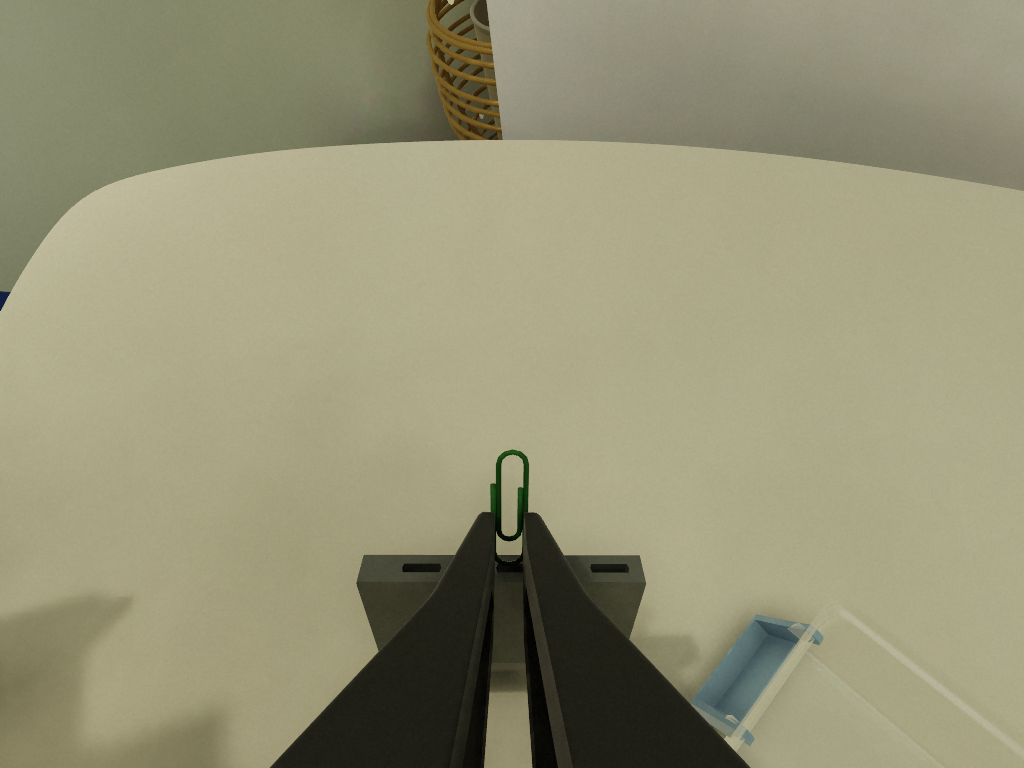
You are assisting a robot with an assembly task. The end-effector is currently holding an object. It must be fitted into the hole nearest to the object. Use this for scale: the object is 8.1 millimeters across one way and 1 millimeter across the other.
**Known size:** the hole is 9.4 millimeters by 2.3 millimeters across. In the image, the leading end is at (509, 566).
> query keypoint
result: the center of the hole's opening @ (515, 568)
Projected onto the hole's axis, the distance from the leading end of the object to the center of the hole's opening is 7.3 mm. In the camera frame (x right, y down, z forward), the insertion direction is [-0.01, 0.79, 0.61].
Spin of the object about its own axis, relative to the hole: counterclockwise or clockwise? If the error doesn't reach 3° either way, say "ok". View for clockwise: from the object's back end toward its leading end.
ok
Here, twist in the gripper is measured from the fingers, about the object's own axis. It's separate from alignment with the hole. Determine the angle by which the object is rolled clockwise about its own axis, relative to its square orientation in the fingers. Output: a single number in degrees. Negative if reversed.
-1
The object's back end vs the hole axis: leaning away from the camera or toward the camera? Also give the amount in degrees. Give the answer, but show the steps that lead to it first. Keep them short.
Leading end at (509, 566)
20 mm back along its center line: (509, 489)
If it were straight, that would be at (509, 509)
The difference has a component of 23.2 px away from the camera
At about 3.85 px/mm, that's 23.2 / 3.85 = 6.0 mm
Its back end leans asin(6.0 / 20) = 17° that way, so its leading end points toward the camera
Answer: 17° away
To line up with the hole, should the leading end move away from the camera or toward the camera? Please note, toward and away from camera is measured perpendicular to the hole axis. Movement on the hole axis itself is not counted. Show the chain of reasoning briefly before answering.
Leading end at (509, 566), hole at (515, 568)
Gap along the axis ≈ 7.3 mm
Pushed straight in, it lands at (508, 584)
Its miss has a component of 16.6 px toward the camera
Scale that way ≈ 3.86 px/mm
Offset = 16.6 / 3.86 = 4.3 mm
Answer: away
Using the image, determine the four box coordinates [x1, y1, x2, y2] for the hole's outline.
[496, 563, 535, 572]
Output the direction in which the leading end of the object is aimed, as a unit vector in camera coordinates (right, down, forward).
[-0.01, 0.94, 0.34]
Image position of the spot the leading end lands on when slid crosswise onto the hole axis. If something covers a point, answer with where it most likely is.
(516, 549)
